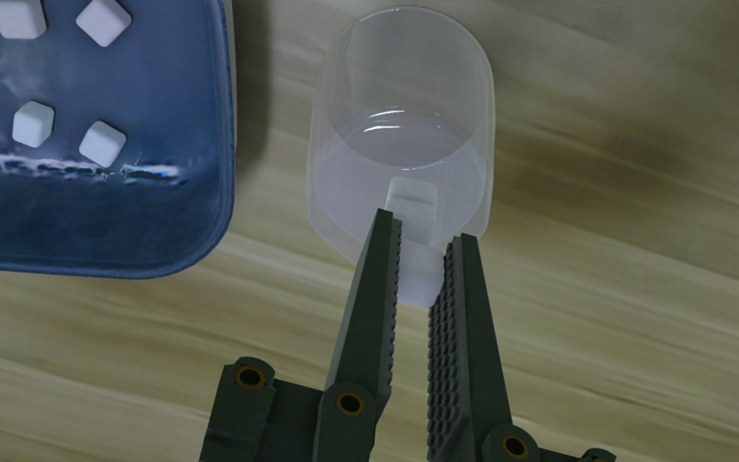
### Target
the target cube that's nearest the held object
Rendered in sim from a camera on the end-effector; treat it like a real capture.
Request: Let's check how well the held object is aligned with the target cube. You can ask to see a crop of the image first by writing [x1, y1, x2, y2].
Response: [340, 190, 480, 330]
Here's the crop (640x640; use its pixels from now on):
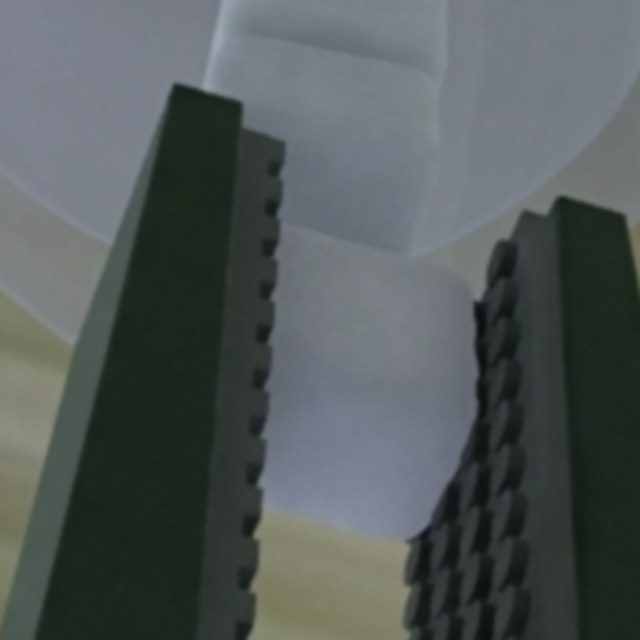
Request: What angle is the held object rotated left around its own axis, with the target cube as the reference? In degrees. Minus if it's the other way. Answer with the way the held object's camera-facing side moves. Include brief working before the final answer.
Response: Across its leading end, its midline runs from [224, 271] to [449, 334]
Matched to the target cube, that would run from [222, 279] to [452, 326]
So it's rolled about 5° right
Answer: -5
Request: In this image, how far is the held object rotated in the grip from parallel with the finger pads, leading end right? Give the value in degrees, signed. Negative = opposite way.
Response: 0
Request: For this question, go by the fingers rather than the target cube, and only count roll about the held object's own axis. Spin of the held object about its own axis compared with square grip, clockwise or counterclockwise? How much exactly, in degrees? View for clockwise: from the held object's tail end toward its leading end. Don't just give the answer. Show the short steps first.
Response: Across its leading end, its midline runs from [224, 271] to [449, 334]
Square in the fingers, that would run from [225, 270] to [448, 335]
So it's rolled about 1° counterclockwise
Answer: 1° counterclockwise
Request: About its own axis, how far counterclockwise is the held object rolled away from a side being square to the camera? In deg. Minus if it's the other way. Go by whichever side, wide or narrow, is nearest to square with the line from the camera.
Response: -17
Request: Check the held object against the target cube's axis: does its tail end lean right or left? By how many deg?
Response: 0°
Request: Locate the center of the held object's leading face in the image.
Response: [337, 302]
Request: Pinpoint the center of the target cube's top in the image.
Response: [304, 235]
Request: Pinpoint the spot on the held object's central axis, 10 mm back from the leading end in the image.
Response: [334, 397]
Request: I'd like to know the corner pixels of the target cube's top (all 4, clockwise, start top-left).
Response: [220, 123], [438, 167], [384, 342], [174, 300]
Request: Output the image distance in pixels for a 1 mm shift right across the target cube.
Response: 14.7
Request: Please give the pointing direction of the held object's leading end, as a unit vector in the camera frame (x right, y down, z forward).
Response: [0.07, -0.57, 0.82]
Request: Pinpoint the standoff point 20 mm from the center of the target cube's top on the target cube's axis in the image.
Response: [296, 418]
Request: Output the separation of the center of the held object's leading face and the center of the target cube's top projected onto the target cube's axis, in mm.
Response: 7.5
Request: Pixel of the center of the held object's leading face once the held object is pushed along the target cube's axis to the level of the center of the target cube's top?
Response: [339, 237]
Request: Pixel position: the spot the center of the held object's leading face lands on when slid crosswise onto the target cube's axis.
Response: [301, 300]
